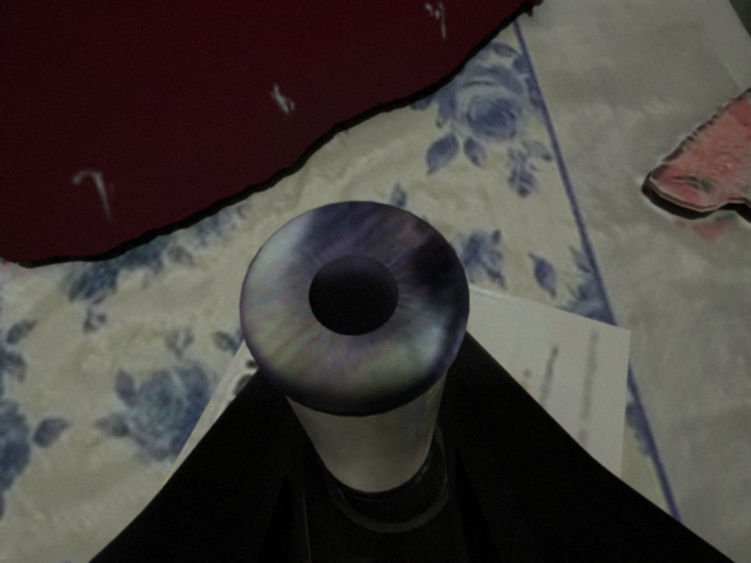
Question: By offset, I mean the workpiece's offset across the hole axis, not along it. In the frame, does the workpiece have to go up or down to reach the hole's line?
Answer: It has to go down in the frame.
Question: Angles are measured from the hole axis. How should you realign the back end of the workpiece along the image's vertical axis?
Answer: Tilt it down
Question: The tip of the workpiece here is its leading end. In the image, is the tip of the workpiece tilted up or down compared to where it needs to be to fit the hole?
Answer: down
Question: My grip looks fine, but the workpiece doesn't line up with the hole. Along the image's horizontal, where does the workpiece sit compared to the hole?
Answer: To the left of it.
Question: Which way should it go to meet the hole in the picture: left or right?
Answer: Right
